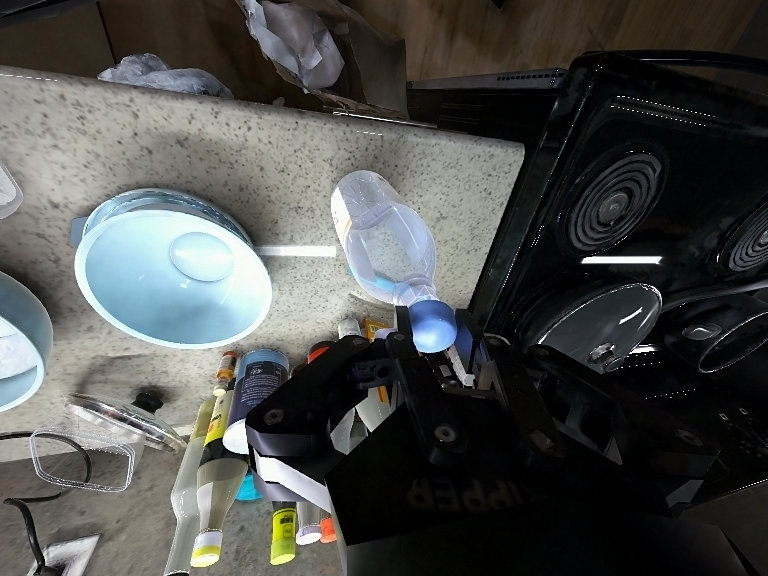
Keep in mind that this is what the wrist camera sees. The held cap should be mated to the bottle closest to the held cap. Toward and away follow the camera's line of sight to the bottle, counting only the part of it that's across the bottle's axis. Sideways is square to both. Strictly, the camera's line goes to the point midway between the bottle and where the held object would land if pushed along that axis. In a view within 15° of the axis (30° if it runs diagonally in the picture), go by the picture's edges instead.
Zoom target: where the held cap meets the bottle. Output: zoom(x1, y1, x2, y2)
zoom(380, 260, 480, 360)
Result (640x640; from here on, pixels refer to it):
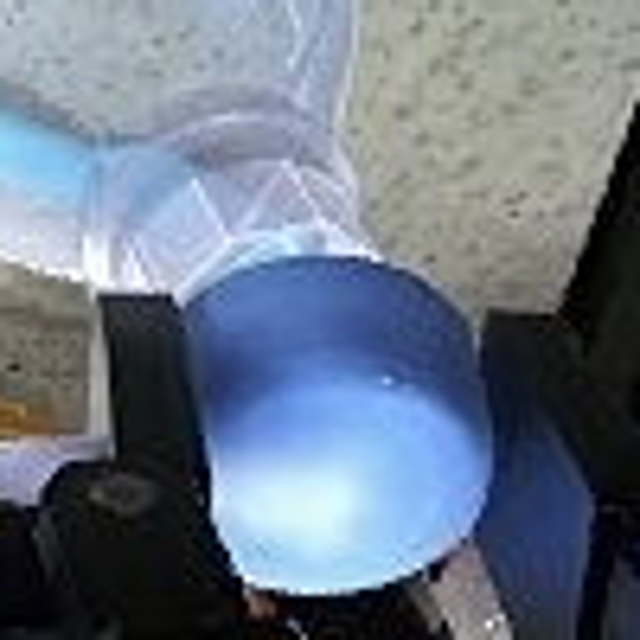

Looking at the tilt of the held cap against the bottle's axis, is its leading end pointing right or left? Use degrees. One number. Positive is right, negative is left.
14.2

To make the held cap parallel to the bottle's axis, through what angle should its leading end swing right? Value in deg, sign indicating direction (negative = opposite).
-14.2

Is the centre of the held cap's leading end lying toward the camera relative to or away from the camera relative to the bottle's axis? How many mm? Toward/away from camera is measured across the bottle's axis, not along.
3 mm toward

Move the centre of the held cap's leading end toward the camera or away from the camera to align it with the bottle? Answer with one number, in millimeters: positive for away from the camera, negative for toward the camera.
3
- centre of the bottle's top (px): (271, 321)
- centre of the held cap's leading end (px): (310, 377)
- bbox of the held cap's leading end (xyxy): [149, 252, 476, 490]
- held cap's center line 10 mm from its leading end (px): (322, 451)
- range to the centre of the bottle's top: 19.1 cm
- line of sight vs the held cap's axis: 43.9°
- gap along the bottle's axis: 13 mm
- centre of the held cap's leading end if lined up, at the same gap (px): (314, 400)
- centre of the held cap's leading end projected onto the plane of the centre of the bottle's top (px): (267, 299)
